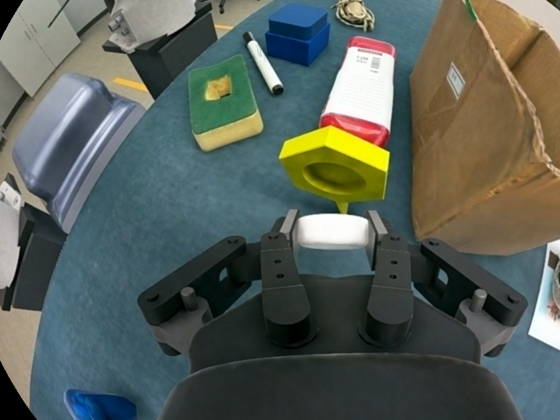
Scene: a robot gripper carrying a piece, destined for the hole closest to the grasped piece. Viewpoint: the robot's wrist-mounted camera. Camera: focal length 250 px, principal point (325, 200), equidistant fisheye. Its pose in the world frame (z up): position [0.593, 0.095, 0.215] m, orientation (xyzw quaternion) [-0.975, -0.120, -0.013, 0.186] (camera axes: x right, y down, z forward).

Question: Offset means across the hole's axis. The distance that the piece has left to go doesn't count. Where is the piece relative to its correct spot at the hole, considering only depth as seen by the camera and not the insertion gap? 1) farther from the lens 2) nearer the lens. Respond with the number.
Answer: 2
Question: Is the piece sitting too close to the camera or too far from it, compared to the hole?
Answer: Too close
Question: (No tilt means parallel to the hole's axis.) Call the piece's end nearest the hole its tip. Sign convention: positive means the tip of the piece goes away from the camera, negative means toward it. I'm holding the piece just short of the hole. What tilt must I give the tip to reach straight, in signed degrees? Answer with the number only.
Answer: 5
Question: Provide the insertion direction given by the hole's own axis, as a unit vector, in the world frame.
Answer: [0.00, 1.00, 0.00]
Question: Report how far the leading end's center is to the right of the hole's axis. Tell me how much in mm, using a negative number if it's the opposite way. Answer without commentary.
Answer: 5.5
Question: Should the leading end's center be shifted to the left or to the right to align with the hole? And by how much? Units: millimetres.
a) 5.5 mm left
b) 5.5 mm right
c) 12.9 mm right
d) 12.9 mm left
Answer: a
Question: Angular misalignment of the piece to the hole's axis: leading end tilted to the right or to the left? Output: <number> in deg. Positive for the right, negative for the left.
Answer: -12
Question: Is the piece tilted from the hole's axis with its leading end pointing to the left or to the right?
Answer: left
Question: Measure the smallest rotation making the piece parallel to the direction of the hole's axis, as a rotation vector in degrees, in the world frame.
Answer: [-5, 0, -12]
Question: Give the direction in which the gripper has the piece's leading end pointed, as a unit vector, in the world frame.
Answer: [-0.21, 0.97, 0.09]
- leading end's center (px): (333, 221)
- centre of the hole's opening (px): (334, 180)
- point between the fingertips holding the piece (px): (332, 227)
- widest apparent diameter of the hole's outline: 65 px
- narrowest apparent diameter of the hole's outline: 29 px
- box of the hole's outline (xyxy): [302, 162, 366, 194]
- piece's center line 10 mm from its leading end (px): (332, 238)
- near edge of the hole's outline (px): (337, 164)
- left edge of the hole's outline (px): (302, 172)
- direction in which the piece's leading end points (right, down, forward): [0.03, -0.96, 0.28]
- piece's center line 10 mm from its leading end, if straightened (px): (329, 237)
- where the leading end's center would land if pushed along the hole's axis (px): (343, 180)
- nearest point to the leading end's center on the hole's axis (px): (324, 221)
